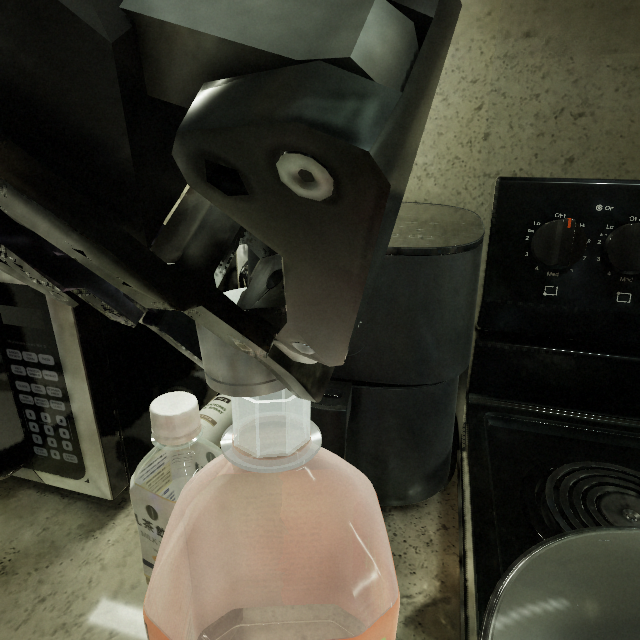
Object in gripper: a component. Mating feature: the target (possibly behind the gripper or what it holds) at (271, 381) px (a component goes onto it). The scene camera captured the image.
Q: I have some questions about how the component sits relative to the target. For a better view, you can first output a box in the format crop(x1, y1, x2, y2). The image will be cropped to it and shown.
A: crop(150, 280, 320, 450)
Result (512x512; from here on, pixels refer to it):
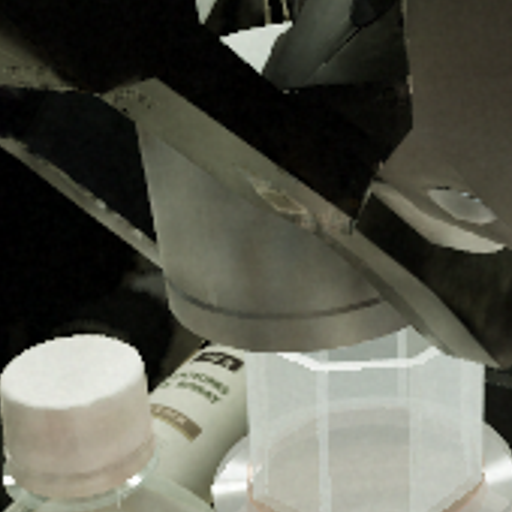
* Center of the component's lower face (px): [322, 273]
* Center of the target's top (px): [365, 306]
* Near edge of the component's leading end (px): [324, 358]
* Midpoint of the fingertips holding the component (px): [377, 240]
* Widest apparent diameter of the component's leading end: 306 px
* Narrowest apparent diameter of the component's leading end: 149 px
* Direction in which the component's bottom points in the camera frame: [0.08, 0.91, 0.42]
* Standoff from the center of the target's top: 4.1 mm
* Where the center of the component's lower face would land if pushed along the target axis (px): [324, 307]

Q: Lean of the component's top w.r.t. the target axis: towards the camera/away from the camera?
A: Towards

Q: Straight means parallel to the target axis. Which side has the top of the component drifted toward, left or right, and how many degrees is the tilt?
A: Left, 6°

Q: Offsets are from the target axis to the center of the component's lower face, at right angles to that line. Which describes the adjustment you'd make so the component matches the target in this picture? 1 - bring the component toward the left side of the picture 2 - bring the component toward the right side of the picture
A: 2

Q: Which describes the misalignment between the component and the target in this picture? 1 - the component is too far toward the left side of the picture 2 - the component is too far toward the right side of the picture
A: 1
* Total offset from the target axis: 4.3 mm
